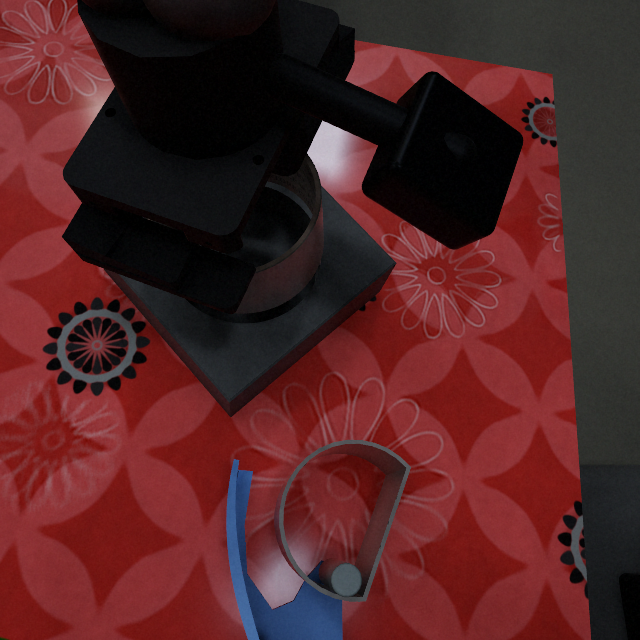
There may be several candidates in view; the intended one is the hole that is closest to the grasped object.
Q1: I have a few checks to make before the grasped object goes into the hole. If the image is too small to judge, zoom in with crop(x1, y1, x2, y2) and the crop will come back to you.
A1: crop(100, 140, 370, 410)
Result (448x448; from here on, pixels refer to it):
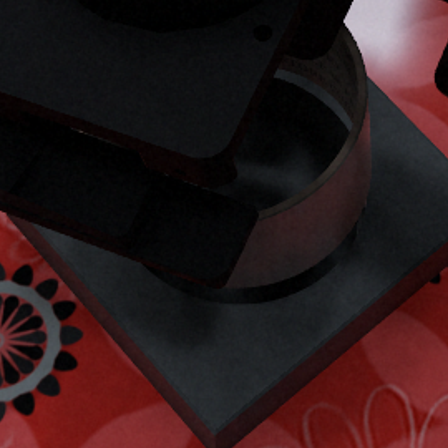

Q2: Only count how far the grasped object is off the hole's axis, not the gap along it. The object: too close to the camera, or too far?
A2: Too far

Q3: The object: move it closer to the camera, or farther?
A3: Closer

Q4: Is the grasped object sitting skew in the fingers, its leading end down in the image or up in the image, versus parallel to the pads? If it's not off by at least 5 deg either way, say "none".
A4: none
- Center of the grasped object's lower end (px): [243, 168]
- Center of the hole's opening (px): [240, 183]
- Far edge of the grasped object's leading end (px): [245, 58]
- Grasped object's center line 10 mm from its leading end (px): [238, 153]
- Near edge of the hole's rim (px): [237, 304]
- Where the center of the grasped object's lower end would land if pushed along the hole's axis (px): [243, 180]
